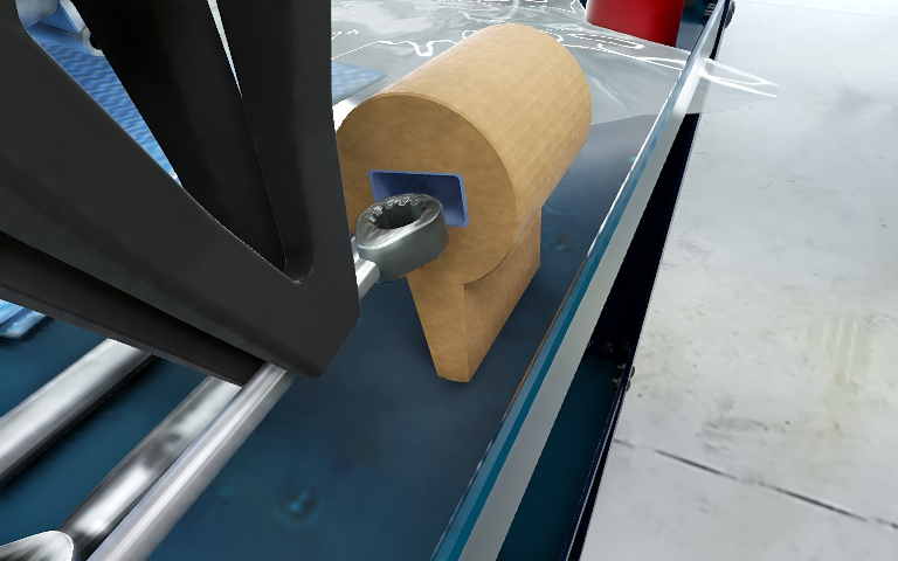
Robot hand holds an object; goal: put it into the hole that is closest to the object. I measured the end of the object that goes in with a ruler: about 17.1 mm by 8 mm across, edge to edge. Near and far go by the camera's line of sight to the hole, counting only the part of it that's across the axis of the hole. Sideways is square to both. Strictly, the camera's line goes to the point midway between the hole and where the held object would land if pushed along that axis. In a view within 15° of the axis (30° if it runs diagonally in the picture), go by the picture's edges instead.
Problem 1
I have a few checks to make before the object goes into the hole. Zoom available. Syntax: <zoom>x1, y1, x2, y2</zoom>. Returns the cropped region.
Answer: <zoom>240, 160, 540, 460</zoom>
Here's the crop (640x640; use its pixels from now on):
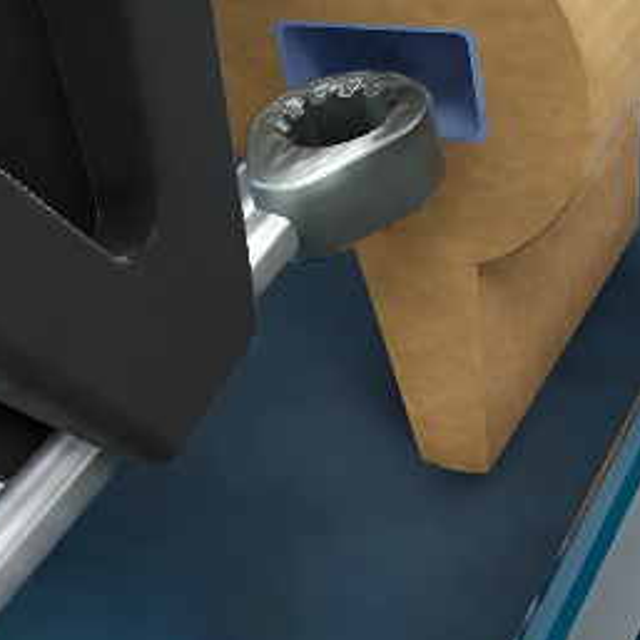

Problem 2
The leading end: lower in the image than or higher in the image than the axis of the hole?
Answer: Lower

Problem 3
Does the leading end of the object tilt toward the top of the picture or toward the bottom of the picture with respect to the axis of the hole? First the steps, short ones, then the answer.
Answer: Leading end at [387, 103]
50 mm back along its center line: [72, 478]
If it were straight, that would be at [50, 438]
The difference has a component of 44.2 px toward the bottom of the picture
At about 14.87 px/mm, that's 44.2 / 14.87 = 3.0 mm
Its tail end leans asin(3.0 / 50) = 3° that way, so its leading end points toward the top of the picture
Answer: Up

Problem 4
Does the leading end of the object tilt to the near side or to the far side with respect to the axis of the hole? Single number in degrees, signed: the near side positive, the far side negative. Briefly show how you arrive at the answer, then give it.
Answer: If it were straight, the object would be seen about 39° from end-on
It's seen about 42° from end-on
Its tail end leans 42 - 39 = 3° to the far side, so its leading end points to the near side
Answer: +3

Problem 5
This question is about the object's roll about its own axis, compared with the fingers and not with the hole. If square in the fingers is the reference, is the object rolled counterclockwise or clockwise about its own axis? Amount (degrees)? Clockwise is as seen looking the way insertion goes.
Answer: Clockwise, 8°

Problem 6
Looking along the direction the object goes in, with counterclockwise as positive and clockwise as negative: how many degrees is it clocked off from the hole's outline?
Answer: 2°

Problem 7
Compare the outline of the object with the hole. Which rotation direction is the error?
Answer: Counterclockwise
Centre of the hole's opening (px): [380, 81]
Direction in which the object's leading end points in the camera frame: [0.40, -0.59, 0.70]
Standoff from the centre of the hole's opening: 1.2 mm
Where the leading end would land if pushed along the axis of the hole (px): [393, 98]
